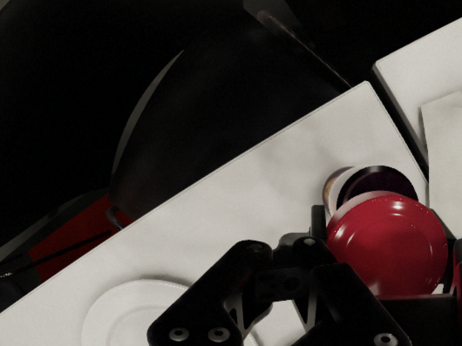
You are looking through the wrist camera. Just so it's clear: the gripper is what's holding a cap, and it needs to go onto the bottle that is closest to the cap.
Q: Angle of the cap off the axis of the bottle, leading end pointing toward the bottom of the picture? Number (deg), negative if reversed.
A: -2
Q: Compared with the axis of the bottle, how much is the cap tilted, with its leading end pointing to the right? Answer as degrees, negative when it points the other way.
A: +4
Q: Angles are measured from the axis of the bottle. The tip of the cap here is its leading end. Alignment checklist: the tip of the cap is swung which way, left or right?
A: right
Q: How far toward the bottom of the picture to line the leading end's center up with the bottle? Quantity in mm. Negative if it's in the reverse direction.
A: -11.6
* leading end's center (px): (378, 246)
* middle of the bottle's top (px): (383, 210)
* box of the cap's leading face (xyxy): [322, 190, 431, 297]
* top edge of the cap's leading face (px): (379, 190)
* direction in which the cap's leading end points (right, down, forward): [0.02, 0.00, 1.00]
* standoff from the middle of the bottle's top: 35.3 mm
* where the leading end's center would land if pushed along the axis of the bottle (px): (362, 231)
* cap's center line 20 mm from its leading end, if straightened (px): (391, 257)
